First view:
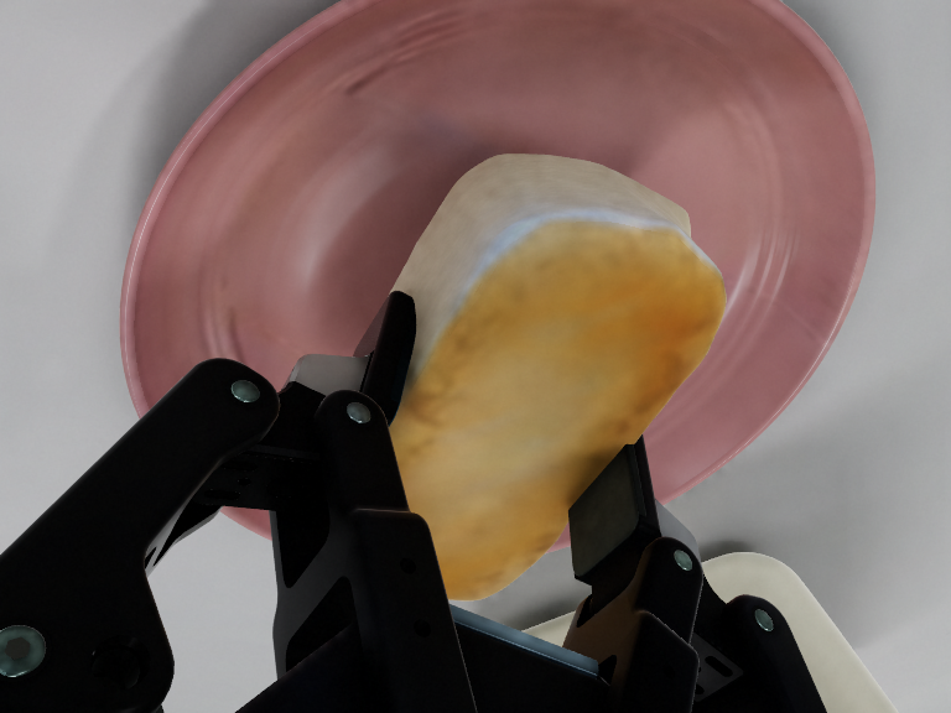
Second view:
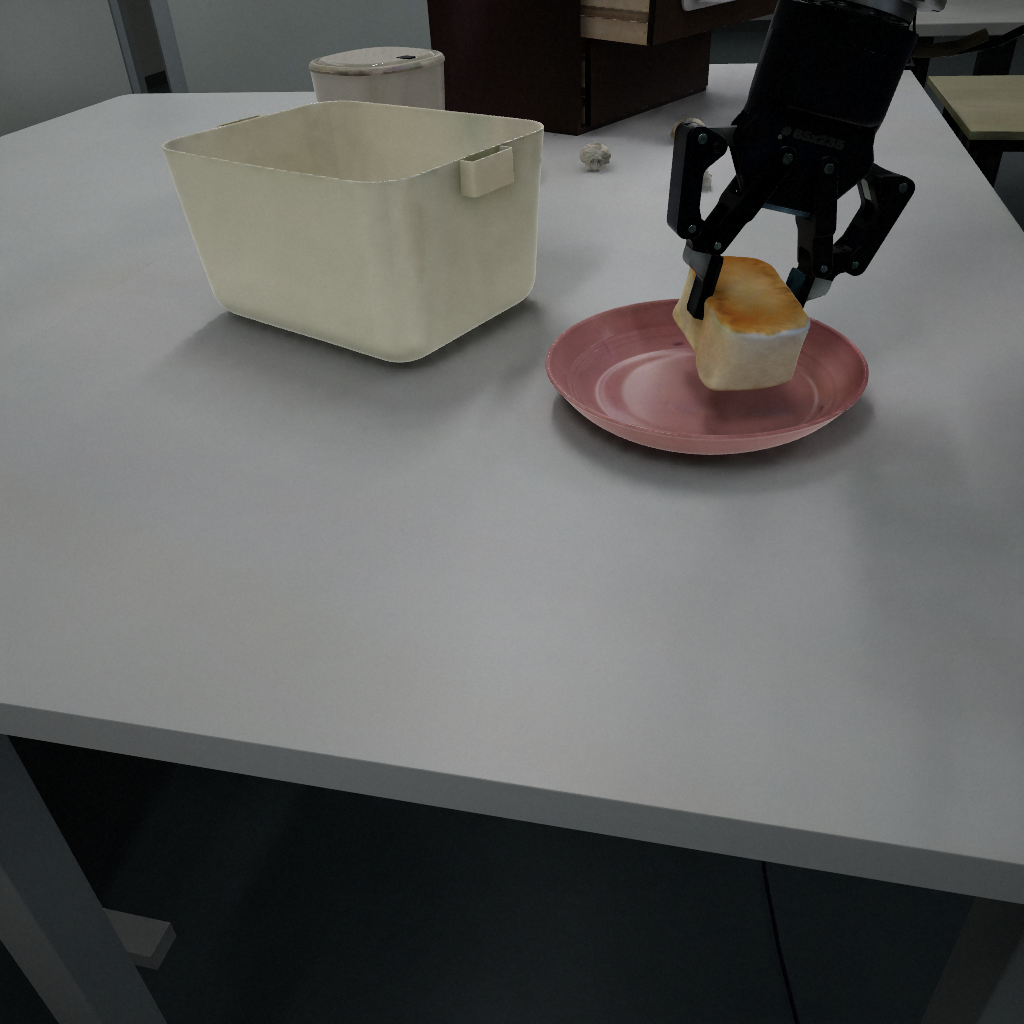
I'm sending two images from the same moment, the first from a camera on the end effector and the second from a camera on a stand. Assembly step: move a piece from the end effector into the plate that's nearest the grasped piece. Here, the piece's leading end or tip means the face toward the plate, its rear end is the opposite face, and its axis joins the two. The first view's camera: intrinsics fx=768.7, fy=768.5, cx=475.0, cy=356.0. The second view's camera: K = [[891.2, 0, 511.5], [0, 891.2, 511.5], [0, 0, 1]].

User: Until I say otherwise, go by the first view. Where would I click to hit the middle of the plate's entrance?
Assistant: [526, 351]

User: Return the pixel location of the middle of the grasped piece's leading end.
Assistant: [480, 347]

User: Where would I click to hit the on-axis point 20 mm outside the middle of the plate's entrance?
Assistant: [548, 403]

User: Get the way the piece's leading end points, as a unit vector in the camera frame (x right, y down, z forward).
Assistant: [-0.22, -0.57, 0.79]

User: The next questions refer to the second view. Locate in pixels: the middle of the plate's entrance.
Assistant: [702, 357]

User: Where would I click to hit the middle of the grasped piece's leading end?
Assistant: [731, 346]

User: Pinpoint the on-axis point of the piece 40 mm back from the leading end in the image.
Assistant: [742, 287]

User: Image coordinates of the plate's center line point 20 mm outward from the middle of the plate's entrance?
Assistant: [705, 328]

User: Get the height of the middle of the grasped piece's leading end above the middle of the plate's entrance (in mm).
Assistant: 7 mm

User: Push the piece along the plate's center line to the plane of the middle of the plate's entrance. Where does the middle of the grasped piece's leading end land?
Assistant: [730, 356]

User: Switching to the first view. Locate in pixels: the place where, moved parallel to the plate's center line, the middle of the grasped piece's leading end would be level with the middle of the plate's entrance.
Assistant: [474, 330]

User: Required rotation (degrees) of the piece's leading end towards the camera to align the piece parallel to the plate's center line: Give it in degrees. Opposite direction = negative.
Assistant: 6

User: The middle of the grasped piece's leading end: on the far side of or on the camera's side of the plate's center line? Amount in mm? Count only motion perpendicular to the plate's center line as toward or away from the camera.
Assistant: Camera's side, 14 mm

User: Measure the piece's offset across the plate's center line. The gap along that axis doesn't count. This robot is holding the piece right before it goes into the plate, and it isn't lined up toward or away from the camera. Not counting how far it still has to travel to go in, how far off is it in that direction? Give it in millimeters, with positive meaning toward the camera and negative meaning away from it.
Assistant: +14 mm

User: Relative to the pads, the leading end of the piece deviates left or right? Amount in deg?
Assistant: Left, 13 degrees

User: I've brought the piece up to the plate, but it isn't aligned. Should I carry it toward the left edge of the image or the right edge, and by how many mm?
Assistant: The right edge, 11 mm
